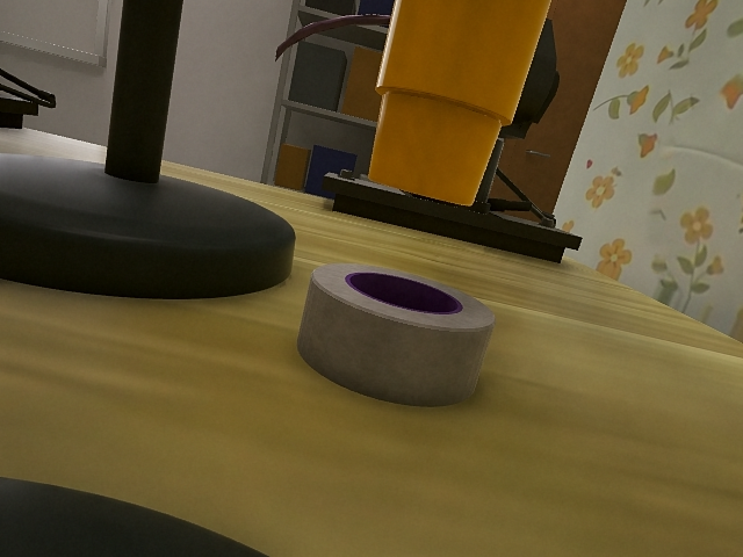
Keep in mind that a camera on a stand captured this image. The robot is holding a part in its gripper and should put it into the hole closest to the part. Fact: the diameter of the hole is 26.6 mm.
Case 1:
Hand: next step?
Shift the part 2.2 mm right and 1.6 mm away from the camera. Then slide it straight in.

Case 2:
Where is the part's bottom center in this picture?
(419,192)

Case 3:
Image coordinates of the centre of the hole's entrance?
(403,291)

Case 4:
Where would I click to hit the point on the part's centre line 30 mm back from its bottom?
(457,54)

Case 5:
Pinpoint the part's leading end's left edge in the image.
(367,179)

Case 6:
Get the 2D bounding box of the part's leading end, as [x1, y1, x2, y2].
[367, 179, 472, 207]

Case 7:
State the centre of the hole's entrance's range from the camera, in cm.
11.8 cm

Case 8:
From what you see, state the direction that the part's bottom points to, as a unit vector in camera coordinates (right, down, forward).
[-0.24, 0.94, 0.22]

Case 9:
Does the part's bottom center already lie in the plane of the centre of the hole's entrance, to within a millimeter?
No

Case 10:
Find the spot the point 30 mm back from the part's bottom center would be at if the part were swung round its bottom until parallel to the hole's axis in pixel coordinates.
(455,53)

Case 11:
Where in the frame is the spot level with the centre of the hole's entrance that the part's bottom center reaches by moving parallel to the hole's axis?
(394,290)

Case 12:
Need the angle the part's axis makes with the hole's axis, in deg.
1.1 deg
